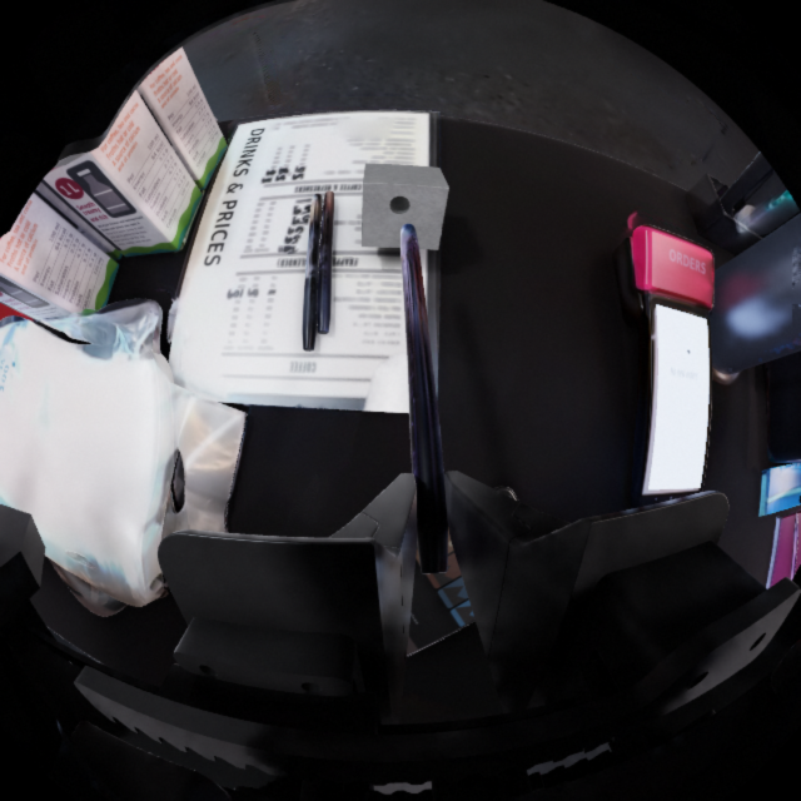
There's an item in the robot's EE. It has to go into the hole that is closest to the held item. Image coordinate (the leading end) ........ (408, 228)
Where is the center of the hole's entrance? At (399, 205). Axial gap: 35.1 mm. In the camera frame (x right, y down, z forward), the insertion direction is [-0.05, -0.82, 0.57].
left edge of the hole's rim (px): (389, 206)
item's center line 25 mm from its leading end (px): (410, 255)
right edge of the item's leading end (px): (415, 228)
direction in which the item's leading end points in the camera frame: [-0.04, -0.87, 0.49]
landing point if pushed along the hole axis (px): (404, 203)
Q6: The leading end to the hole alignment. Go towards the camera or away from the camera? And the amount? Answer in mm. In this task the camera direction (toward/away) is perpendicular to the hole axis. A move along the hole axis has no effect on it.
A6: 1 mm away
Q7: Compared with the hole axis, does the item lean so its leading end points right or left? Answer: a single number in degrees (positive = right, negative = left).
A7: 1
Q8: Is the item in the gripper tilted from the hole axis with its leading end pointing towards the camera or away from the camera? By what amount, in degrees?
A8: 5° towards
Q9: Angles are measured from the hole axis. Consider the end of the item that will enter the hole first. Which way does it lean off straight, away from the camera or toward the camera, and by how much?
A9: Toward the camera, 5°
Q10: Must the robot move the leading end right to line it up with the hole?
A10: no
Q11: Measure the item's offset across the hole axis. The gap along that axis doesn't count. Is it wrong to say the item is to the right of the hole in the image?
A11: No
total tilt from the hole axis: 5°
